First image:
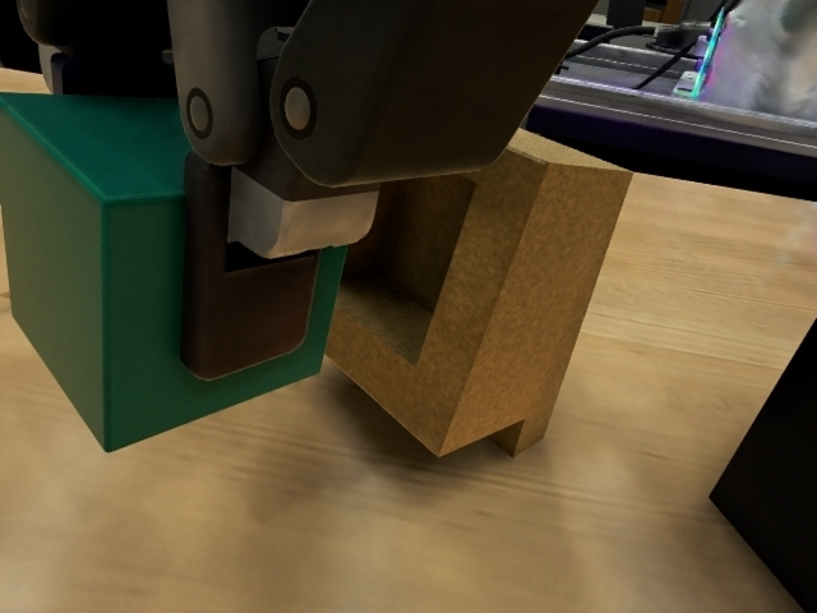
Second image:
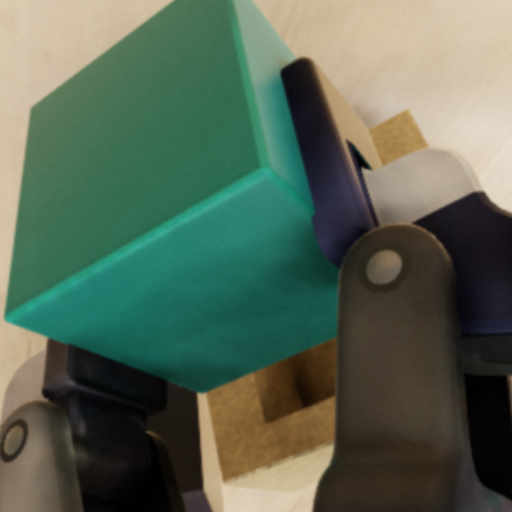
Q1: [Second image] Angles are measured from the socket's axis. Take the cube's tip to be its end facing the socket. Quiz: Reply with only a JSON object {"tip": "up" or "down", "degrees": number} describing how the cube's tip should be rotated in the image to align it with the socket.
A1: {"tip": "up", "degrees": 3}
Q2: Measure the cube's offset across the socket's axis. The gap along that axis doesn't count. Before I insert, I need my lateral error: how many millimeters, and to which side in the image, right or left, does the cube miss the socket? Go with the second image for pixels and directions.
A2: 1.9 mm, right
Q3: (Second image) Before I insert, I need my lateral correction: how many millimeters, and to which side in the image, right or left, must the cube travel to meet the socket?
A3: 1.9 mm, left
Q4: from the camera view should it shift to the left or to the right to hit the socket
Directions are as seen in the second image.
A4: to the left
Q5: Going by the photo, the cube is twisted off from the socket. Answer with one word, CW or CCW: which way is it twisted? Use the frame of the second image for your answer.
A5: CW
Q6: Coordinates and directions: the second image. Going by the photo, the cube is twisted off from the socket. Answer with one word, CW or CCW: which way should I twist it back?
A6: CCW
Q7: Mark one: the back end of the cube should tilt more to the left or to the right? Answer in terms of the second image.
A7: right
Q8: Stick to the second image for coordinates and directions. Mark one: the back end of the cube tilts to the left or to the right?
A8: left
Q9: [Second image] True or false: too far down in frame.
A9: True
